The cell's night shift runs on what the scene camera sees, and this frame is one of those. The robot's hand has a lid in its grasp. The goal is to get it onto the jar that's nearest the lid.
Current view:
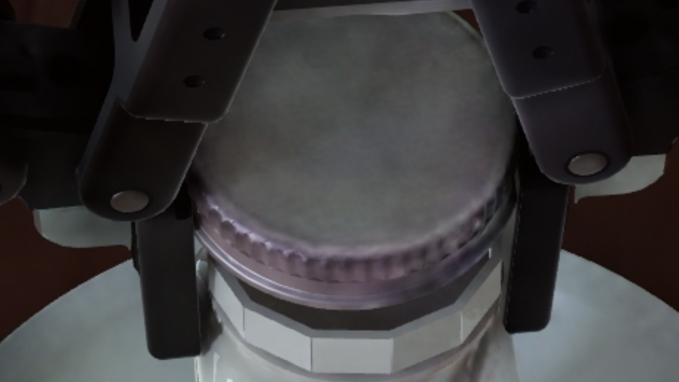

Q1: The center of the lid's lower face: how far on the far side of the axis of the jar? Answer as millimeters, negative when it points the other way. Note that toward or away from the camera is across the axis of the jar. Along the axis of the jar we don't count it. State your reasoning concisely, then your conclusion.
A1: Lower end at [347, 161], jar at [354, 228]
Gap along the axis ≈ 10.1 mm
Pushed straight on, it lands at [347, 216]
Its miss has a component of 11.9 px further from the camera
Scale that way ≈ 5.71 px/mm
Offset = 11.9 / 5.71 = 2.1 mm
=> 2.1
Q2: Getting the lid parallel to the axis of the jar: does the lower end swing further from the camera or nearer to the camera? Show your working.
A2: If it were straight, the lid would be seen about 44° from end-on
It's seen about 34° from end-on
Its upper end leans 44 - 34 = 10° nearer to the camera, so its lower end points further from the camera
=> Nearer
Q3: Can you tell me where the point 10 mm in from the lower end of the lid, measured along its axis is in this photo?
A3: [346, 116]
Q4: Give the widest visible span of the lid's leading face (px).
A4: 352
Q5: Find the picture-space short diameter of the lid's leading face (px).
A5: 291
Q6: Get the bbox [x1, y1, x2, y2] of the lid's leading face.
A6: [171, 19, 522, 312]
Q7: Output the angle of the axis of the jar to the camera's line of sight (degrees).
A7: 43
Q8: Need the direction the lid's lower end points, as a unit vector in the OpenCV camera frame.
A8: [0.00, 0.54, 0.84]
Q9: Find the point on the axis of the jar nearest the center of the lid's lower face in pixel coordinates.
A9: [354, 173]
